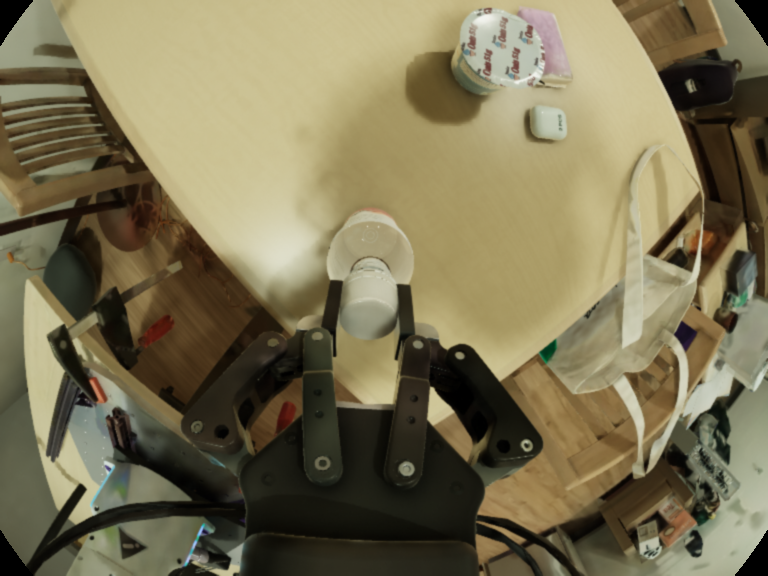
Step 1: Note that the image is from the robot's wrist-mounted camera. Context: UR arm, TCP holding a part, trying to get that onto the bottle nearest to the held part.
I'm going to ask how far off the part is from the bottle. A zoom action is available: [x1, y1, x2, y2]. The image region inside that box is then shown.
[320, 250, 420, 350]
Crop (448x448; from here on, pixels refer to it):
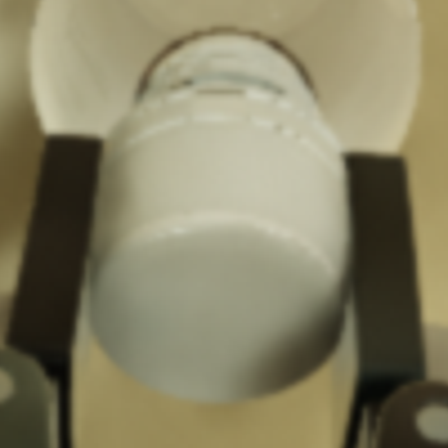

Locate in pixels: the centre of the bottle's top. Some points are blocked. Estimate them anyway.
(225, 166)

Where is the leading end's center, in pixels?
(222, 187)

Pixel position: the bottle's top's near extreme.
(225, 70)

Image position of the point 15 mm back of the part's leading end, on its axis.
(218, 269)

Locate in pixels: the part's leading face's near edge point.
(221, 80)

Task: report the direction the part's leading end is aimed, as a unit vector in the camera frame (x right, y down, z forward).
[0.00, -0.62, 0.78]

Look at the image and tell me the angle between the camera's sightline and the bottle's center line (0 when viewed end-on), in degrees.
18

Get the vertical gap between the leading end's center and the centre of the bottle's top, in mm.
6.8

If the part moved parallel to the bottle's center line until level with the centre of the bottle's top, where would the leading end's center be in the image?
(223, 170)

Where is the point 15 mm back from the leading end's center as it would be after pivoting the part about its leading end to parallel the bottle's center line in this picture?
(222, 230)

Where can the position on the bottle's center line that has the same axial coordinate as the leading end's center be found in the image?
(225, 183)

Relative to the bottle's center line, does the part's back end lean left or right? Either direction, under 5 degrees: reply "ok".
ok

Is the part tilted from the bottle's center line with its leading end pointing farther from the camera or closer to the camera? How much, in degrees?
20 degrees closer
